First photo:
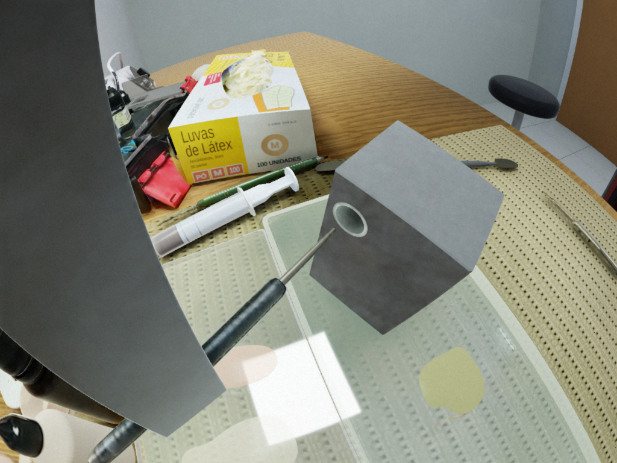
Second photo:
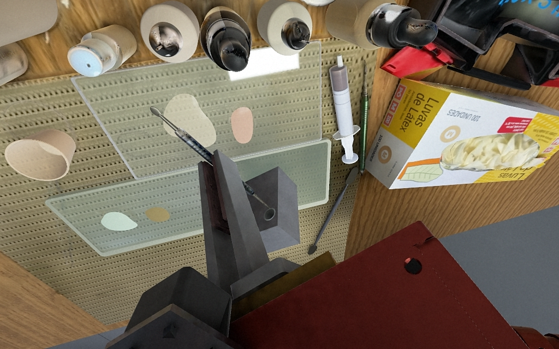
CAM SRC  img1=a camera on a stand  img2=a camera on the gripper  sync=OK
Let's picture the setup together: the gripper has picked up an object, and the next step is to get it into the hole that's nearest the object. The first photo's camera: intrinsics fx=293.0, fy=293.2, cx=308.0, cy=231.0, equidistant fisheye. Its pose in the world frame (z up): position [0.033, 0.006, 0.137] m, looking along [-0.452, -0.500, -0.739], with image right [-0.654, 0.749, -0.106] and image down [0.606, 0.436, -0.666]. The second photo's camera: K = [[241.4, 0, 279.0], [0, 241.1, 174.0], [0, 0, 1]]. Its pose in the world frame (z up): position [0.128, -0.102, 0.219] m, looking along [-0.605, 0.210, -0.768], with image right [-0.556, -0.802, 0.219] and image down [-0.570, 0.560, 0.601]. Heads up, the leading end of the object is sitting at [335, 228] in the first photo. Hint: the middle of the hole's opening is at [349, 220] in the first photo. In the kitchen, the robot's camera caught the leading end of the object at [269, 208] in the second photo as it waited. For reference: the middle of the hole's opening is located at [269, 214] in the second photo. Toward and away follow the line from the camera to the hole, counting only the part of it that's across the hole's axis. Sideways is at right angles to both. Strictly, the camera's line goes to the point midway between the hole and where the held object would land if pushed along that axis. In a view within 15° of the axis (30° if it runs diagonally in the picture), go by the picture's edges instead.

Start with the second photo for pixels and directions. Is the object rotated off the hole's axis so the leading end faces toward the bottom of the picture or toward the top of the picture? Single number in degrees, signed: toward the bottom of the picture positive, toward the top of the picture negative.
0
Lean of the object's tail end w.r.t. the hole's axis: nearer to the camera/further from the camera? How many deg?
Further, 1°
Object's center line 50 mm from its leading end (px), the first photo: [213, 348]
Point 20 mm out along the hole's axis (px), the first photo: [305, 263]
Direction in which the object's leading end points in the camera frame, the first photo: [0.65, -0.62, 0.44]
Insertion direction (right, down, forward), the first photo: [0.65, -0.61, 0.45]
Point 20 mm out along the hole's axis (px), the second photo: [255, 202]
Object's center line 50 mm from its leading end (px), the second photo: [231, 175]
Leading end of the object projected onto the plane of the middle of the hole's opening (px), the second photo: [271, 209]
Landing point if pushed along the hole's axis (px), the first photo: [341, 222]
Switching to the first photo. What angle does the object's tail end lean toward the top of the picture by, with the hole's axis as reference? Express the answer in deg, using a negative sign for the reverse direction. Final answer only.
-1
